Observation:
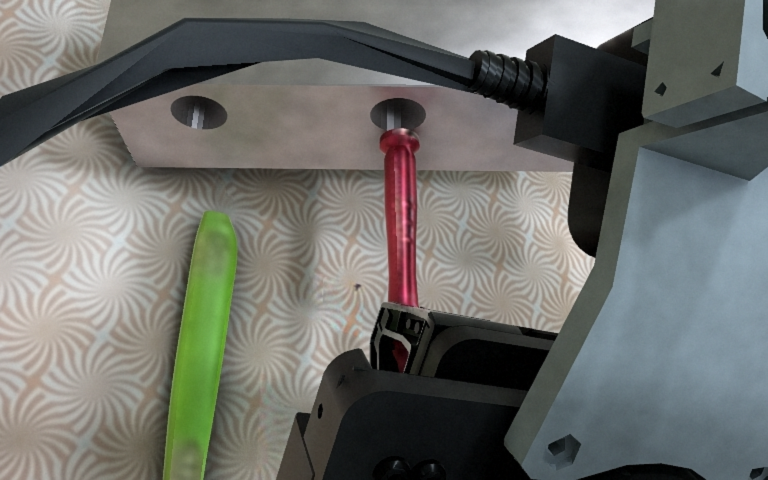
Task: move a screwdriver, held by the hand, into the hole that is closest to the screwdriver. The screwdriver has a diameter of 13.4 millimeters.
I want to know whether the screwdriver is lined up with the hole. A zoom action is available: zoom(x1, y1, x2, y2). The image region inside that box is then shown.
zoom(310, 50, 500, 240)
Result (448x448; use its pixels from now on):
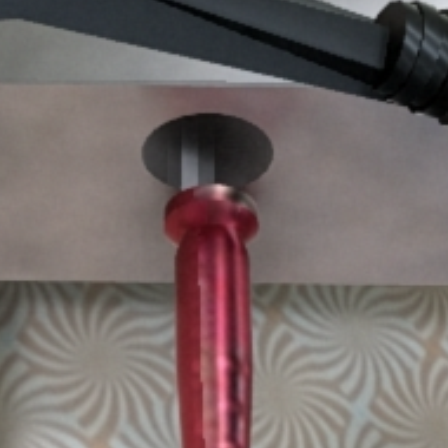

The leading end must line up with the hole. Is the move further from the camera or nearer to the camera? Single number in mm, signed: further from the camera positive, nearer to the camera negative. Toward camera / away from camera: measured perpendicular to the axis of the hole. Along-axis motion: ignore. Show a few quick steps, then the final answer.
Leading end at (210, 207), hole at (207, 154)
Gap along the axis ≈ 0.8 mm
Pushed straight in, it lands at (210, 202)
Its miss has a component of 48.2 px further from the camera
Scale that way ≈ 4.23 px/mm
Offset = 48.2 / 4.23 = 11.4 mm
Final answer: -11.4

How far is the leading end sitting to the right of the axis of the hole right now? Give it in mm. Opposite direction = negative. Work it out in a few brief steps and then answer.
Leading end at (210, 207), hole at (207, 154)
Gap along the axis ≈ 0.8 mm
Pushed straight in, it lands at (210, 202)
Its miss has a component of 3.0 px to the right
Scale that way ≈ 7.14 px/mm
Offset = 3.0 / 7.14 = 0.4 mm
Final answer: 0.4

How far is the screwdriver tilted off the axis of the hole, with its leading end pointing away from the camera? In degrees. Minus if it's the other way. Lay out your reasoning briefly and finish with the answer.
If it were straight, the screwdriver would be seen about 55° from end-on
It's seen about 54° from end-on
Its back end leans 55 - 54 = 1° nearer to the camera, so its leading end points further from the camera
Final answer: 1

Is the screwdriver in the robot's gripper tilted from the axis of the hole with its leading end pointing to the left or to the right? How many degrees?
1° left
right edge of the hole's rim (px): (273, 153)
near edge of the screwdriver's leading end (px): (210, 178)
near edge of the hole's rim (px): (207, 112)
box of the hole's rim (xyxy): [141, 113, 273, 192]
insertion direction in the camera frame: [0.01, -0.89, 0.46]
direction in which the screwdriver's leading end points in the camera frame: [-0.01, -0.88, 0.48]
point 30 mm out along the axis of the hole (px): (208, 342)
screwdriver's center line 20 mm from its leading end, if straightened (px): (211, 327)
